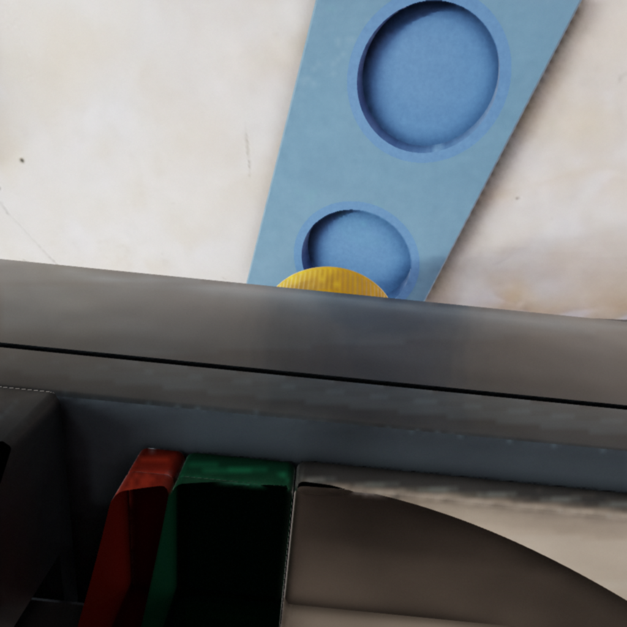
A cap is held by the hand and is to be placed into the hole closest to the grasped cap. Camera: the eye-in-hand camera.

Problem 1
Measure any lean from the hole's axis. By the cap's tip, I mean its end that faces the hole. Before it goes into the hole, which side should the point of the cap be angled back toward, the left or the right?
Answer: It should be angled back toward the right.
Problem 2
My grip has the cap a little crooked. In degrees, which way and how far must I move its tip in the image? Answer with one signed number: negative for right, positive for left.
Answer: -10°
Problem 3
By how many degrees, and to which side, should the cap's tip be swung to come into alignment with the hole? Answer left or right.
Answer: 10 degrees, right
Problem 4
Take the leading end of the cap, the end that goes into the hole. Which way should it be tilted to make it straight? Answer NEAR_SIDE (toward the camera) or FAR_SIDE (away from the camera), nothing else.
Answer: NEAR_SIDE
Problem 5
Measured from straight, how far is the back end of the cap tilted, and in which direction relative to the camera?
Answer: 5°, toward the camera
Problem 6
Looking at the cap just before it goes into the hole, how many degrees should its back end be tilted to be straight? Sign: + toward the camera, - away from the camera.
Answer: -5°
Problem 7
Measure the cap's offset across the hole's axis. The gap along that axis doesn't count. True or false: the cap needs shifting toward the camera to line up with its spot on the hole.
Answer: False
